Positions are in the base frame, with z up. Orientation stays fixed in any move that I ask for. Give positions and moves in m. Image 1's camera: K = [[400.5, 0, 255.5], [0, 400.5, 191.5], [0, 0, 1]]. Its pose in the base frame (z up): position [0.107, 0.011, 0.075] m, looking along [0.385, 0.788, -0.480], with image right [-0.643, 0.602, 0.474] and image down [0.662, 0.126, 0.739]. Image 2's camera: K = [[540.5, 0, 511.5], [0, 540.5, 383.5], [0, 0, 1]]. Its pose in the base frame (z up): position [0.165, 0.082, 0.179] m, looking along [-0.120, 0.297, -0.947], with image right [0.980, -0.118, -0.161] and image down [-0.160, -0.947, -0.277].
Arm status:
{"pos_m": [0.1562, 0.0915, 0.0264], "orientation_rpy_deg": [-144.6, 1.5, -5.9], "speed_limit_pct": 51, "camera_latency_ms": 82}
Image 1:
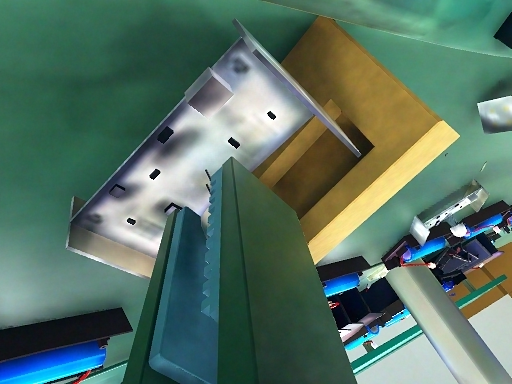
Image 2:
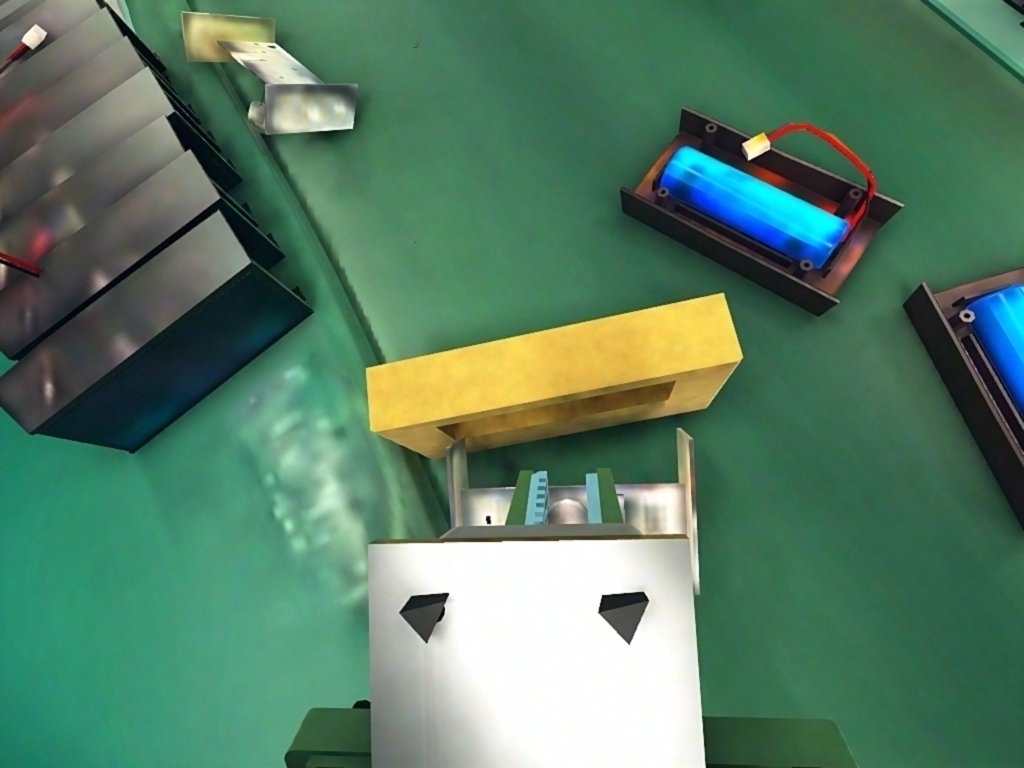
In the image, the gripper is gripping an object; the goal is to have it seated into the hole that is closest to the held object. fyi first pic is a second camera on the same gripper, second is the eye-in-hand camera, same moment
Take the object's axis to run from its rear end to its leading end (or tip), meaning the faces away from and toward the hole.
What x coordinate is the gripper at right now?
0.1562 m
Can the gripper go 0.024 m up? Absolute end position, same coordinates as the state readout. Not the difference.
[0.1562, 0.0915, 0.0504]
